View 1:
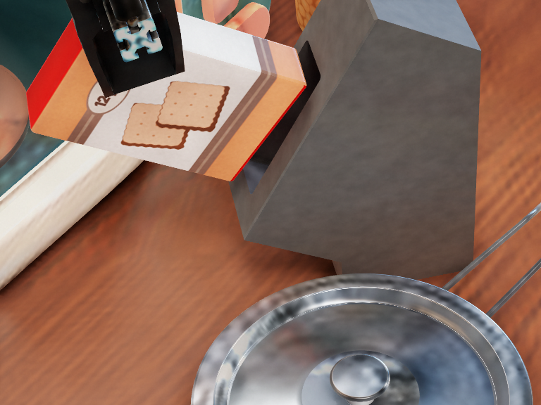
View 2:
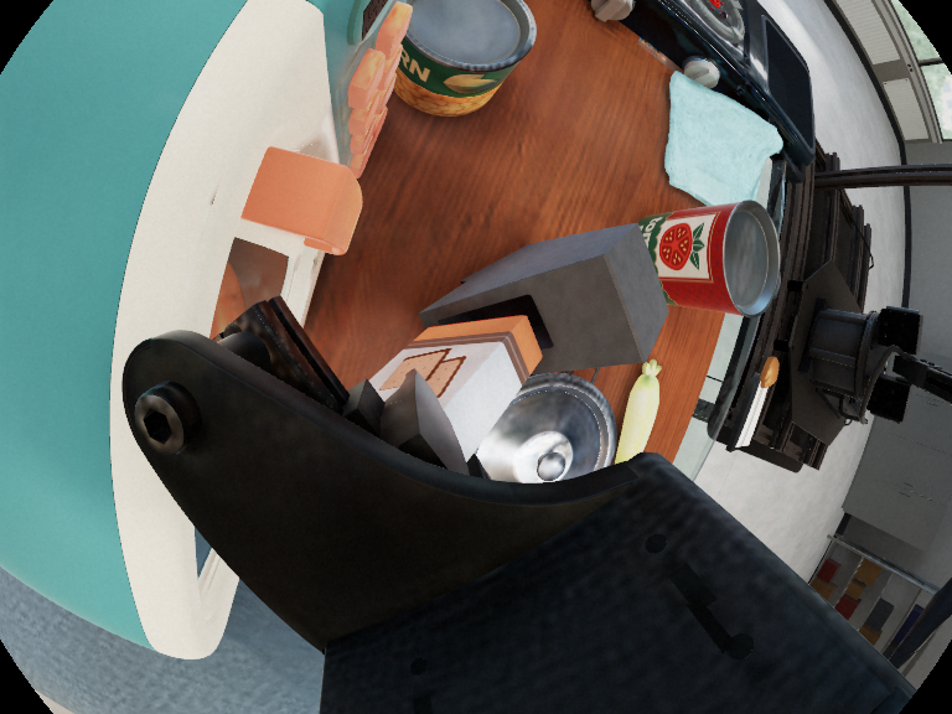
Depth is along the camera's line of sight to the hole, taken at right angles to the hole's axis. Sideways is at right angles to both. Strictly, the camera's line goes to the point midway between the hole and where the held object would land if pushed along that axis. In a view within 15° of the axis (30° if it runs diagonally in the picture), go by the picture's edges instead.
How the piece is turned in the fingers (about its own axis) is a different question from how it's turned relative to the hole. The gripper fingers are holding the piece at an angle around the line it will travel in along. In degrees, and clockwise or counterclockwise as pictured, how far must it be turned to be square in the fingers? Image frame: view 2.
9 degrees, counterclockwise

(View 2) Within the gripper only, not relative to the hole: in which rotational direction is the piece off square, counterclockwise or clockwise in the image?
Clockwise

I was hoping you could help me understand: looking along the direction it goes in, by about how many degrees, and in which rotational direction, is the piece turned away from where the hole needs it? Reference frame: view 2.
7° clockwise

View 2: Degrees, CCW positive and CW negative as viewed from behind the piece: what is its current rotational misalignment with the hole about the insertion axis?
-7°

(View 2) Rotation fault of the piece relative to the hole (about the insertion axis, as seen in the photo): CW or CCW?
CW

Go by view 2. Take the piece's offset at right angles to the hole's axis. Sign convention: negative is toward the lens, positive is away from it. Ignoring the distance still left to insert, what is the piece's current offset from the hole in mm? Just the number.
0.6

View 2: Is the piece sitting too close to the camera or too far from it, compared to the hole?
Too far

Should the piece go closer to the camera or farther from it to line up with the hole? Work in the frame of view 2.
Closer

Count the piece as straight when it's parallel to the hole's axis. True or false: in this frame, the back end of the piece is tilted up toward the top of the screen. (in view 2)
False

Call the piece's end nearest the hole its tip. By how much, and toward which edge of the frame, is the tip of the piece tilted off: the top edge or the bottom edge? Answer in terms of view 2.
5° toward the top edge
